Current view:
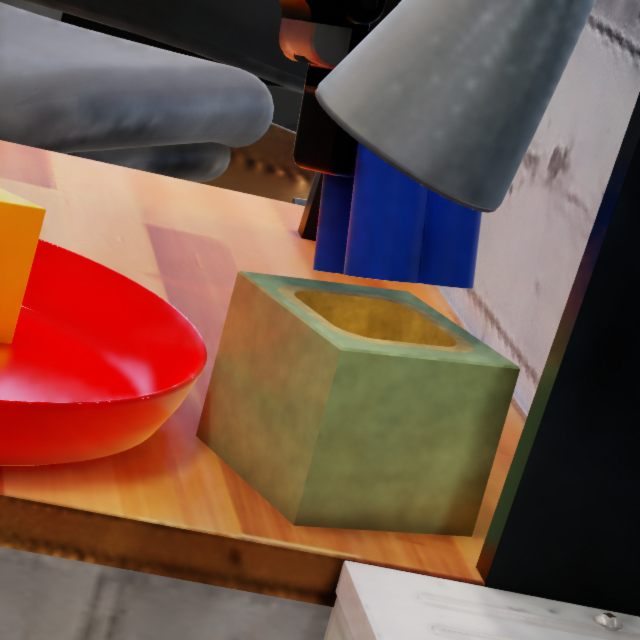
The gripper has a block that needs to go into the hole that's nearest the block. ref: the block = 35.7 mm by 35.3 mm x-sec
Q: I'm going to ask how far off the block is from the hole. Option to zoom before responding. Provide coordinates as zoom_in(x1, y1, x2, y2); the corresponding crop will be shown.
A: zoom_in(250, 100, 530, 380)
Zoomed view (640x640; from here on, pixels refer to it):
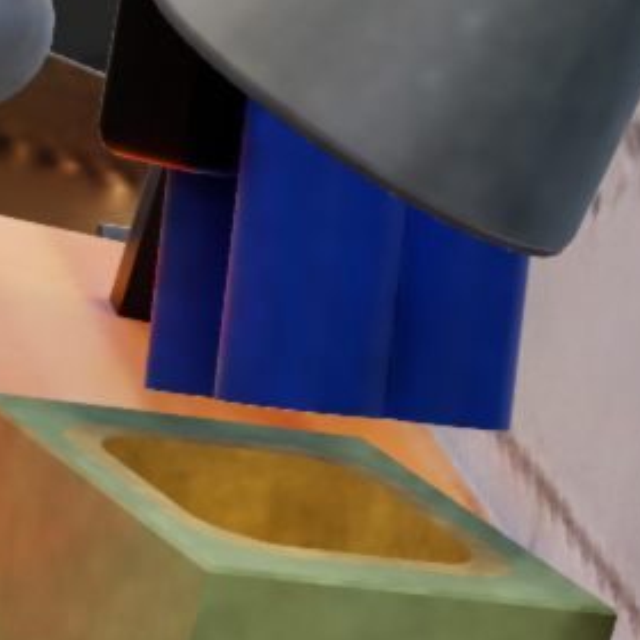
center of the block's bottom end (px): (326, 410)
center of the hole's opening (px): (287, 499)
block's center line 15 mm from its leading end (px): (341, 278)
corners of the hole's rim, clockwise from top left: (75, 429), (345, 461), (502, 569), (223, 539)
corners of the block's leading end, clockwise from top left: (118, 385), (387, 412), (538, 435), (259, 408)
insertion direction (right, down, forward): [-0.25, 0.94, 0.25]
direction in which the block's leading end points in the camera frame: [-0.11, 0.99, 0.04]
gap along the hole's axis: 12 mm
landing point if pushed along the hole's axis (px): (300, 505)

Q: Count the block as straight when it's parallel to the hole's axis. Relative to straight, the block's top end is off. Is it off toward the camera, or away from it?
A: away

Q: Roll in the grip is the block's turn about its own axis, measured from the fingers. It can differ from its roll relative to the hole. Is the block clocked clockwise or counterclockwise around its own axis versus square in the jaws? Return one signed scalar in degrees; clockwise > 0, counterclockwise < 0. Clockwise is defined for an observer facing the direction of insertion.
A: 9

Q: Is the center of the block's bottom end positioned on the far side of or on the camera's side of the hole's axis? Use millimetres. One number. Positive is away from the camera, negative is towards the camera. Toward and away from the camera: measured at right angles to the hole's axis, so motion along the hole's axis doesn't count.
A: -2

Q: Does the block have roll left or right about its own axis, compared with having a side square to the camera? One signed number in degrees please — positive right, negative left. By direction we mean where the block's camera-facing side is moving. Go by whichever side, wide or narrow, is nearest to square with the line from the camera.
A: 28

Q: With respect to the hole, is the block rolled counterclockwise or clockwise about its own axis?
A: clockwise

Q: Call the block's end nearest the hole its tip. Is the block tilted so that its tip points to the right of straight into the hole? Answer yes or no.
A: yes

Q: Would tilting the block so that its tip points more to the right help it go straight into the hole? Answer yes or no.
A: no
